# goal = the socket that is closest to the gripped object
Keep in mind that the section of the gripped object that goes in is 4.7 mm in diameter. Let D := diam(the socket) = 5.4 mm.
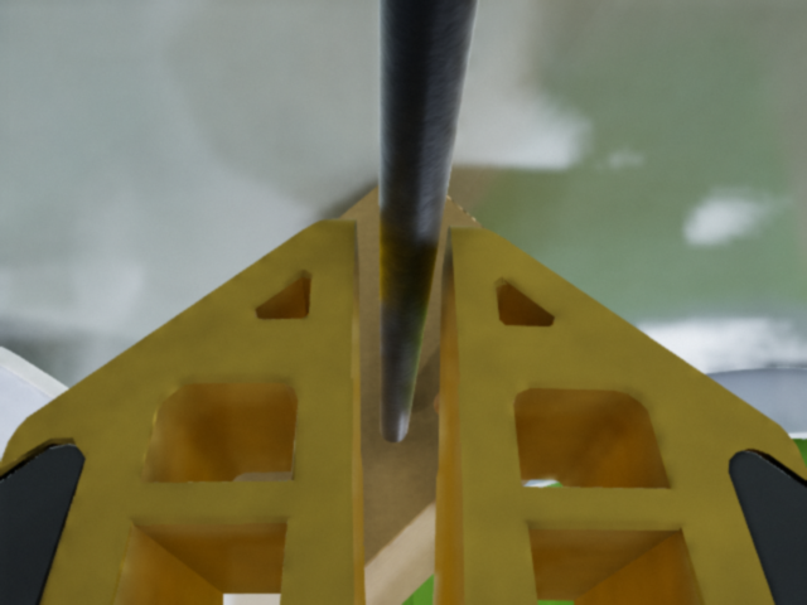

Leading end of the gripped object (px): (393, 431)
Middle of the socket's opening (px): (450, 403)
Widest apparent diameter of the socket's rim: 34 px
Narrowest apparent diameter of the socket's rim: 32 px
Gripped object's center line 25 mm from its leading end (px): (397, 378)
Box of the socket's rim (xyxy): [433, 387, 467, 419]
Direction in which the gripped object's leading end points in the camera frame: [-0.03, 0.41, 0.91]
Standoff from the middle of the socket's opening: 2.3 mm
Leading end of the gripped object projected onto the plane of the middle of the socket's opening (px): (395, 435)
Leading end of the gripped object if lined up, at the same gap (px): (449, 398)
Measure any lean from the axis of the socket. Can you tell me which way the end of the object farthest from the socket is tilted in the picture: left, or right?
Right
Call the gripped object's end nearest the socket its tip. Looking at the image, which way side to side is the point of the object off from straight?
Left
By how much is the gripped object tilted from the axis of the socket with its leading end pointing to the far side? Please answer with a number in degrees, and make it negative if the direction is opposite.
+4.0
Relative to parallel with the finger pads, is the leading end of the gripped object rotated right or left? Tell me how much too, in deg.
Left, 0.4 degrees
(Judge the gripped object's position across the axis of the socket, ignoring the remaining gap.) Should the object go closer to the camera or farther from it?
Farther
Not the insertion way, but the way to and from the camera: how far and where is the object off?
2.4 mm too close to the camera
